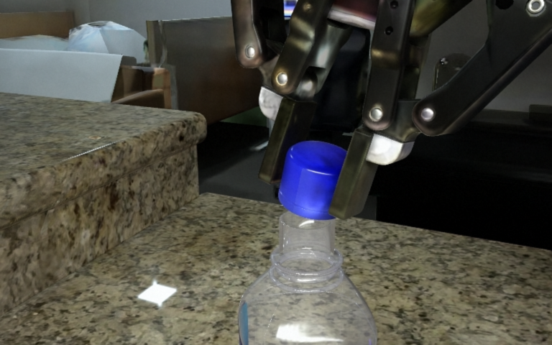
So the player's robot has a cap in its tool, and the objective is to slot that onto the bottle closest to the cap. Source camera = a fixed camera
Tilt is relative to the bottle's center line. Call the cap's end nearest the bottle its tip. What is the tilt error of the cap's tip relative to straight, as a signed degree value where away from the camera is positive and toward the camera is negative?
+10°
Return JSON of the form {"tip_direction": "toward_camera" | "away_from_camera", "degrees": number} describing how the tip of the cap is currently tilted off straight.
{"tip_direction": "away_from_camera", "degrees": 10}
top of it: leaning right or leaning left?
right
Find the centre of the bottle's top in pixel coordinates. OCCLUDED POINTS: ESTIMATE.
x=307, y=219
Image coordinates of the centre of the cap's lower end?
x=312, y=200
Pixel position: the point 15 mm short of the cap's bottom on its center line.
x=318, y=171
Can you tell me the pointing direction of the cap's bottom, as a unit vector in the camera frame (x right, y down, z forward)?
[-0.15, 0.87, 0.48]
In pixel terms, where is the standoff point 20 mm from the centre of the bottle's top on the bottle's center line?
x=307, y=176
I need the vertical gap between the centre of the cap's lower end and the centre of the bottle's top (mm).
9
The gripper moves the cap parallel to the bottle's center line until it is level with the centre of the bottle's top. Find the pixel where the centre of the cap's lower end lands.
x=312, y=220
